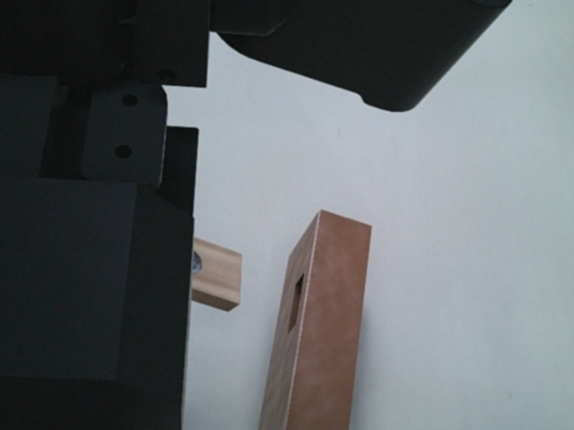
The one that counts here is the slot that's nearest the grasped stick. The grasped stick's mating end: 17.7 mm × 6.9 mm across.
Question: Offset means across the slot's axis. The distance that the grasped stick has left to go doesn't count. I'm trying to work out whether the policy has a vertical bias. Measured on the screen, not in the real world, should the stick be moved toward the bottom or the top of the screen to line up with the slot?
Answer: Bottom

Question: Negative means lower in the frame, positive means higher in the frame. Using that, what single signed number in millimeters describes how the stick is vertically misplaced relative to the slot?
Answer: +0.6 mm

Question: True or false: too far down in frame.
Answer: False

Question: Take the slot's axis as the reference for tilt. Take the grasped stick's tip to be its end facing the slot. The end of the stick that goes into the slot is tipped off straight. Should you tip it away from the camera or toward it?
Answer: toward

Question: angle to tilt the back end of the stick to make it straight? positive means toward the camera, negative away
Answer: -19.3°

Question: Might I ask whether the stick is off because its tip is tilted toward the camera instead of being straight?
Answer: No
